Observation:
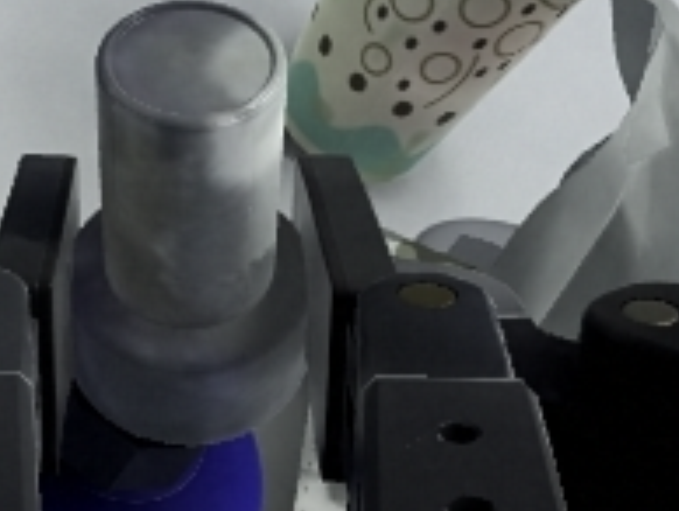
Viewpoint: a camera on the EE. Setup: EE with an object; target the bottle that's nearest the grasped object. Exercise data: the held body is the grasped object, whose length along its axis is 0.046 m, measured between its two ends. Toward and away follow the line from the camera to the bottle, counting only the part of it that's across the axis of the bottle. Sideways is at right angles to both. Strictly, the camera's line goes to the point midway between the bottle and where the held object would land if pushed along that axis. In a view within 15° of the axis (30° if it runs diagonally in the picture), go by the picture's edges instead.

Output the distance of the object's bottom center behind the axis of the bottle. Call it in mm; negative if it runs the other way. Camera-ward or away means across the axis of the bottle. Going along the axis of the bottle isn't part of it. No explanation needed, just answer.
1.6
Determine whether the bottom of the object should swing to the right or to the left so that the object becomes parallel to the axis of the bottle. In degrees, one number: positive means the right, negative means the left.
-20
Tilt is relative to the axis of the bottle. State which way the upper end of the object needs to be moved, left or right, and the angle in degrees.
Right, 20 degrees
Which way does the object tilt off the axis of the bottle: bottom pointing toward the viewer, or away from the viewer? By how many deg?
away, 11°
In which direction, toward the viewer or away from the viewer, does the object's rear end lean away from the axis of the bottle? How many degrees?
toward, 11°
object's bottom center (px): (188, 345)
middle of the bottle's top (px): (151, 370)
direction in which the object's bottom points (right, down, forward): [-0.05, 0.81, 0.59]
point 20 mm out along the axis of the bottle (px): (216, 277)
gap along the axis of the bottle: 6.0 mm
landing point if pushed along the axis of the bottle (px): (169, 370)
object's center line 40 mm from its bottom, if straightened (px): (344, 127)
